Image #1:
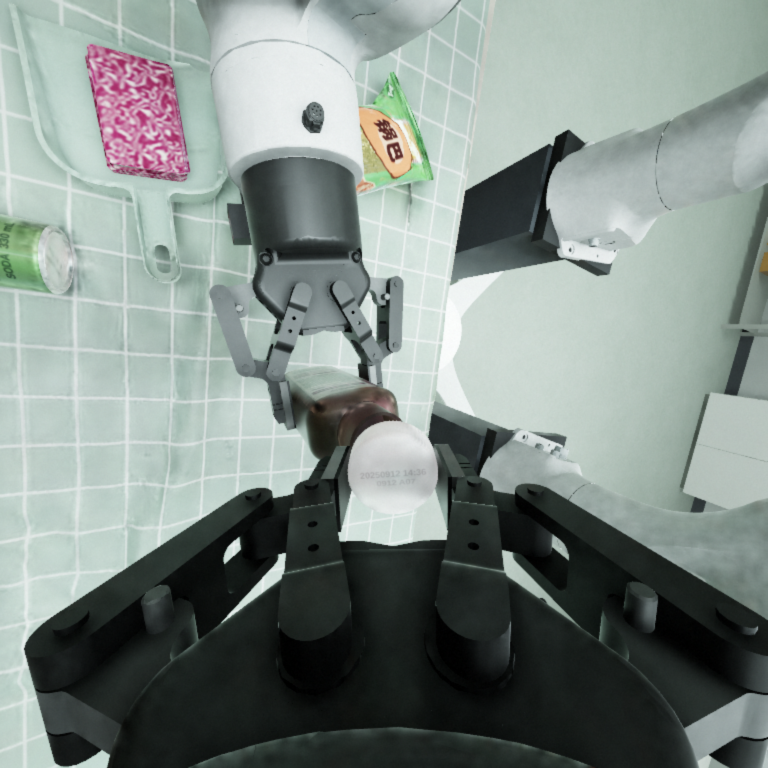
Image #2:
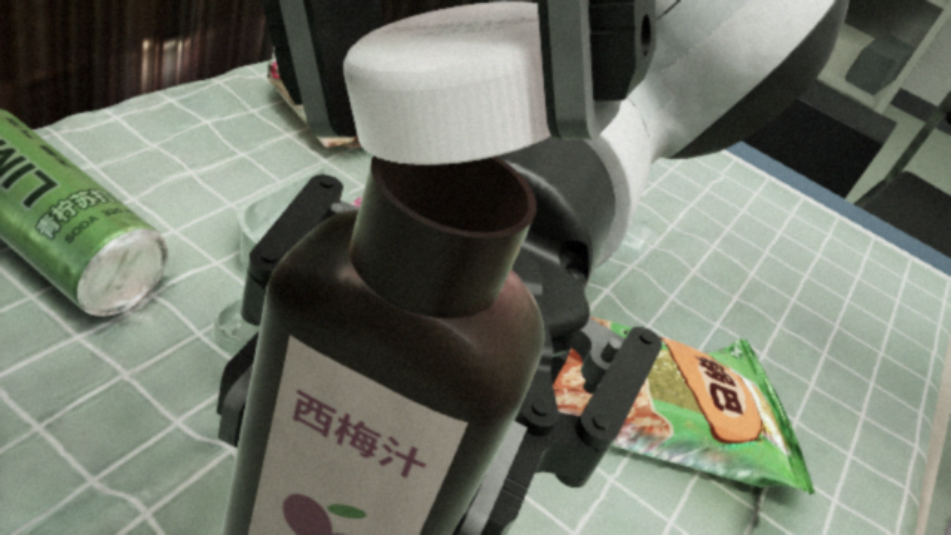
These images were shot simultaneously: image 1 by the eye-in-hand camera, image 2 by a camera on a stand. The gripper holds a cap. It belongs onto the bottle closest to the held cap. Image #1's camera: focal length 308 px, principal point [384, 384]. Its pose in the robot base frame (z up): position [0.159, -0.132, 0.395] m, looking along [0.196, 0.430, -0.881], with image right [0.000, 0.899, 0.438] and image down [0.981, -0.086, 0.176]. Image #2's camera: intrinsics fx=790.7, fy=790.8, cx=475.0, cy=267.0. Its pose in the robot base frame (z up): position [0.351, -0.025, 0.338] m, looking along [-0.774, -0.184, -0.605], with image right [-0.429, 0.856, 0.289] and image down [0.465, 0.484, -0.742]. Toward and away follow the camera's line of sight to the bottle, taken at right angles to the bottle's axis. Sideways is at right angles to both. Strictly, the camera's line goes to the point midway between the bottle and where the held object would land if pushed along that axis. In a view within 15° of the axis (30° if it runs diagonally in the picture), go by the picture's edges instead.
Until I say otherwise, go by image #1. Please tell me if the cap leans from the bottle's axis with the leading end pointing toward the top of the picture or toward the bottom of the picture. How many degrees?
up, 21°
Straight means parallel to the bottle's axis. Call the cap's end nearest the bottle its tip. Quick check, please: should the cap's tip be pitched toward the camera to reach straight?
Yes
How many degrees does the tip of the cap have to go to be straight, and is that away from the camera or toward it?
17°, toward the camera
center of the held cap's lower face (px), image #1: [392, 459]
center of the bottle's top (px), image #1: [379, 443]
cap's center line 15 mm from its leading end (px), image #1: [392, 476]
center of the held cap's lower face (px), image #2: [469, 118]
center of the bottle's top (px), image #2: [455, 182]
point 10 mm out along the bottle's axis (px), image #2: [469, 140]
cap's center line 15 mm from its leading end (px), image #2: [455, 37]
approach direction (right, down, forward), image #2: [-0.29, 0.74, 0.61]
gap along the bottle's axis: 15.8 mm
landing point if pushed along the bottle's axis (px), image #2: [446, 186]
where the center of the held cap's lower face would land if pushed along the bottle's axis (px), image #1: [378, 448]
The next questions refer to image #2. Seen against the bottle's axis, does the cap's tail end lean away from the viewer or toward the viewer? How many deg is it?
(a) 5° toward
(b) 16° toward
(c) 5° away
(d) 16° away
c
